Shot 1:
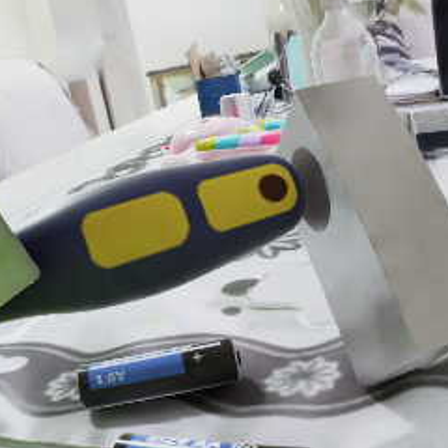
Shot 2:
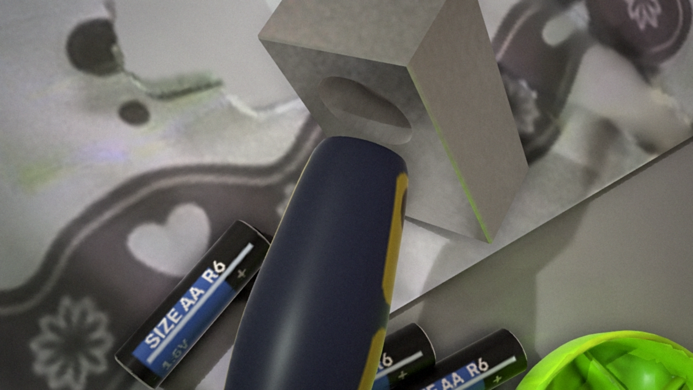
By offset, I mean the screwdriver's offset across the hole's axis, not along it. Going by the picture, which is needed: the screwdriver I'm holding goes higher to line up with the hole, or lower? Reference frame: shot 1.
lower
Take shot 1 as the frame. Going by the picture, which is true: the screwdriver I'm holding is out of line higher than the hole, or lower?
higher
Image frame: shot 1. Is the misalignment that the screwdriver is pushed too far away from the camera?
No
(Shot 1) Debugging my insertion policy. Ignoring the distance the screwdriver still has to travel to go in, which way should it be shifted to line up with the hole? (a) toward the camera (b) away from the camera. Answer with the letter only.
b
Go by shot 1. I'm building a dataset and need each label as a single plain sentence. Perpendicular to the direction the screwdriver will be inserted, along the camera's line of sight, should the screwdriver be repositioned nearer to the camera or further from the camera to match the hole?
It should be repositioned further from the camera.
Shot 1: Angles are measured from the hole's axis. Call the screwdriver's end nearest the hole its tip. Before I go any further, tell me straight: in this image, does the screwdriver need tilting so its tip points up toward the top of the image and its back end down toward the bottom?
No
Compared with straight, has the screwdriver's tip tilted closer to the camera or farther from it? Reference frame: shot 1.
Farther from the camera.
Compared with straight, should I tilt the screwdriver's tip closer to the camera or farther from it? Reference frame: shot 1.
Closer to the camera.
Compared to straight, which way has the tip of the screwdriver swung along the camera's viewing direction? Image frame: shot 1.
Away from the camera
